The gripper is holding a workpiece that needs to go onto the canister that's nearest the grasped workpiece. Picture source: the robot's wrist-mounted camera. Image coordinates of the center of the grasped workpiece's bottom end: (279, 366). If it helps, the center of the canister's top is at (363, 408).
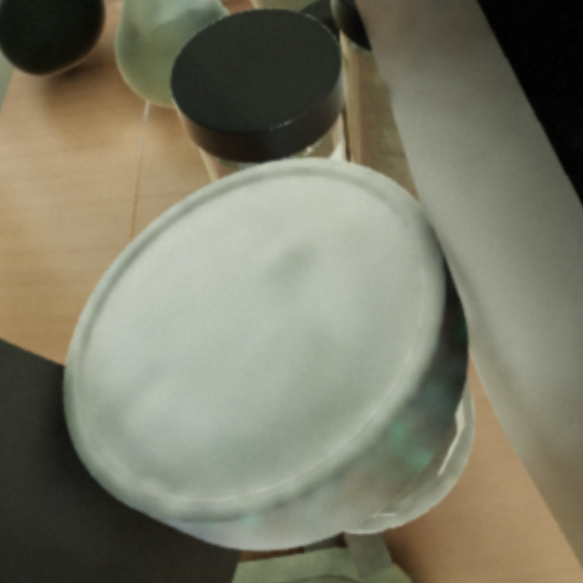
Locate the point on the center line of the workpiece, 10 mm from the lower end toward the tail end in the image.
(237, 320)

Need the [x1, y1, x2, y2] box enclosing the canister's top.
[255, 308, 472, 517]

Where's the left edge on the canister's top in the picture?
(254, 416)

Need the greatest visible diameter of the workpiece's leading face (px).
373 px

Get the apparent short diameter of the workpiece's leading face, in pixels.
297 px

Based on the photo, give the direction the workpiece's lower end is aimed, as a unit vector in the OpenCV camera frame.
[0.46, 0.69, 0.56]

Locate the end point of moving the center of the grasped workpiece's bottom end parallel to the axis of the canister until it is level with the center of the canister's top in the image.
(307, 422)

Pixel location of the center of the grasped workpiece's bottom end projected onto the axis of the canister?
(362, 346)

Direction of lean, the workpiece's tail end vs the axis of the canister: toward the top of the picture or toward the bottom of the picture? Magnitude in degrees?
up, 13°

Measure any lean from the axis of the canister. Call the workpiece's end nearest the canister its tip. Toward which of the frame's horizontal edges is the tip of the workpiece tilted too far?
Toward the bottom edge

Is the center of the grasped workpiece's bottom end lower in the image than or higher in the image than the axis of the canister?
lower

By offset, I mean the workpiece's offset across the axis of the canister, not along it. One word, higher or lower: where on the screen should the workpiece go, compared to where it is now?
higher
